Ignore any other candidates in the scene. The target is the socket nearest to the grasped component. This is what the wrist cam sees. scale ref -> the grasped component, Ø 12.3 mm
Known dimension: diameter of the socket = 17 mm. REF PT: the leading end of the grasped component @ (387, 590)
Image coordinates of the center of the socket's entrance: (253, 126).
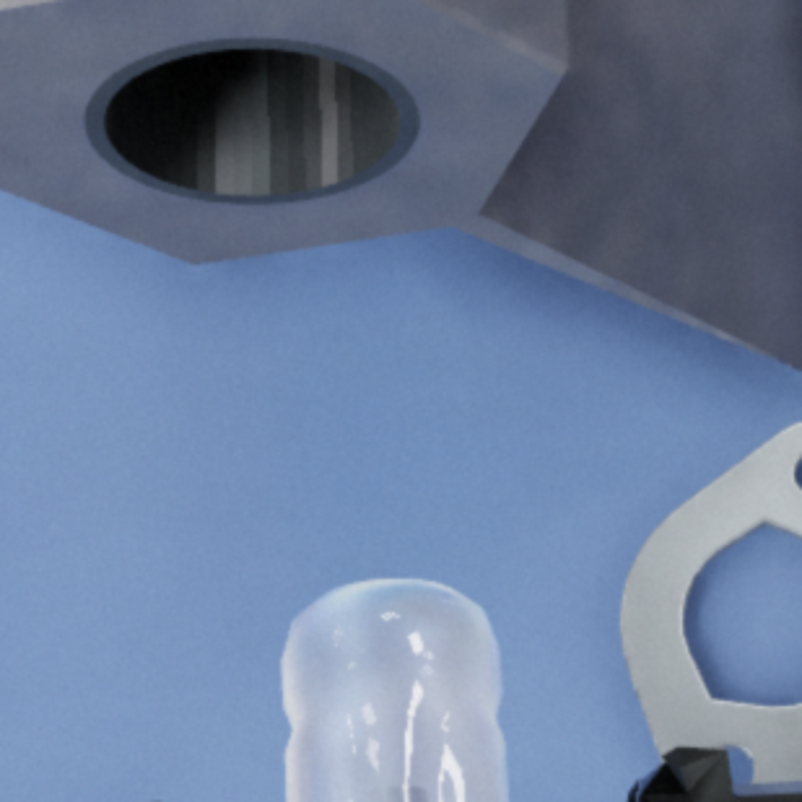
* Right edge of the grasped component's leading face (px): (474, 587)
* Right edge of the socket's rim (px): (400, 123)
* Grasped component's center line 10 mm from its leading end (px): (396, 759)
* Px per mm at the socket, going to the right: 17.4
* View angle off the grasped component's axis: 70.2°
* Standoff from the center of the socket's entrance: 26.2 mm
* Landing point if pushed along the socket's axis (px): (373, 181)
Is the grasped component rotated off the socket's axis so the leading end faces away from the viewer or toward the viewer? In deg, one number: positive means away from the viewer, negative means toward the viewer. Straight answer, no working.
0.4
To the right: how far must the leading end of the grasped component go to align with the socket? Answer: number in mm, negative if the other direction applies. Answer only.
-7.0
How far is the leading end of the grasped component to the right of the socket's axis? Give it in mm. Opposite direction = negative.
7.0
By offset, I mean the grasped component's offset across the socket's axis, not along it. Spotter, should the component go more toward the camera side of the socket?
Yes
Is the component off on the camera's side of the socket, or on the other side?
the other side
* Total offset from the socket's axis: 9.9 mm
